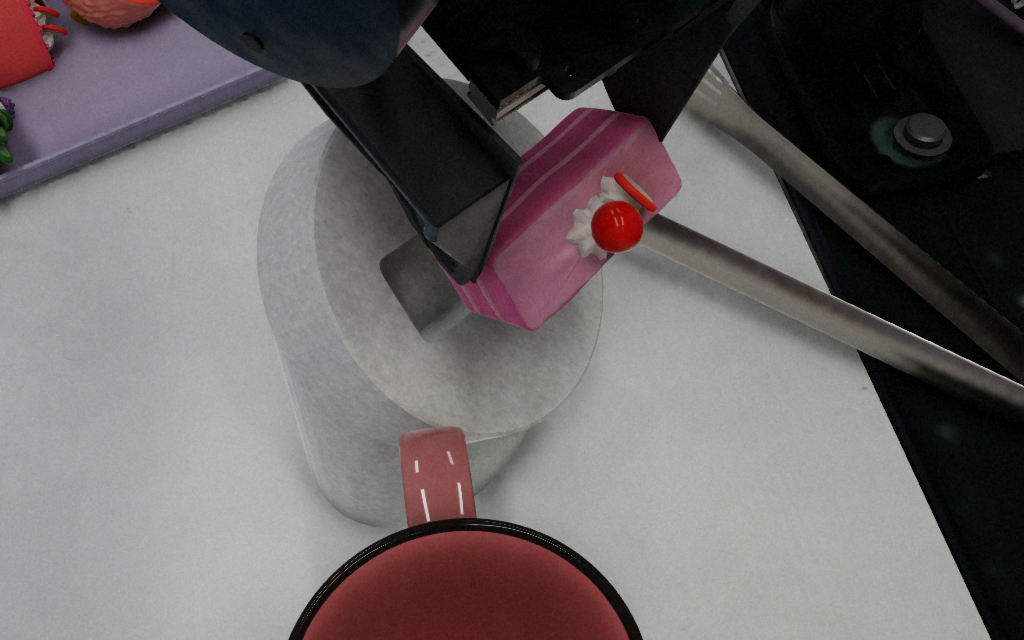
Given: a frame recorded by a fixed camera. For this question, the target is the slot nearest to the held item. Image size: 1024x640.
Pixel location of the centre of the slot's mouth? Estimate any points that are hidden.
[471, 253]
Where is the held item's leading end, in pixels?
[525, 205]
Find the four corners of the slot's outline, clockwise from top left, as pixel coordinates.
[375, 263], [509, 164], [554, 242], [428, 348]
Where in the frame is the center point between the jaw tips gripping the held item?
[529, 181]
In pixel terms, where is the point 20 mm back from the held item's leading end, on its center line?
[566, 212]
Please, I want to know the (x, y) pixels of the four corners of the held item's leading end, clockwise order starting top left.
[420, 240], [578, 98], [617, 171], [468, 313]
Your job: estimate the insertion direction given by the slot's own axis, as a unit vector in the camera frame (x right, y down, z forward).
[-0.64, 0.20, 0.74]
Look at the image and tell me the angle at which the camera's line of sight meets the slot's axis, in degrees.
41
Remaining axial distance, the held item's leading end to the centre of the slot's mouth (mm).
37 mm
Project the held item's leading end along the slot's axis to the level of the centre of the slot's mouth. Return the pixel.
[451, 236]
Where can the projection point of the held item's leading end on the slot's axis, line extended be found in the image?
[546, 223]
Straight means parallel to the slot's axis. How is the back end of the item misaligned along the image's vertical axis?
Tilted down
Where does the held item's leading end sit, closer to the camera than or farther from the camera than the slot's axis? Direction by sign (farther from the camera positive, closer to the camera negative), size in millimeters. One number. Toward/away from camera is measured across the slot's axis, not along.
-5
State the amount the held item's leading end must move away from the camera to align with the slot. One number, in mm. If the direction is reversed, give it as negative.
5
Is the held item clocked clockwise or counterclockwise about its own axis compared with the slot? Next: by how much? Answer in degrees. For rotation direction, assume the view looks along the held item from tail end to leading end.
10° counterclockwise
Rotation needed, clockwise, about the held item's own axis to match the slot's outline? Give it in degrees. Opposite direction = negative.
10
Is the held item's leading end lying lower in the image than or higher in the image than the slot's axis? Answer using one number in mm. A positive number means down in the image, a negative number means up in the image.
-7
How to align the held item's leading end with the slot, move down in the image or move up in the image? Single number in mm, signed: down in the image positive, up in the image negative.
7
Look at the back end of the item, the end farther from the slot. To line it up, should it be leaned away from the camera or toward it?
Away
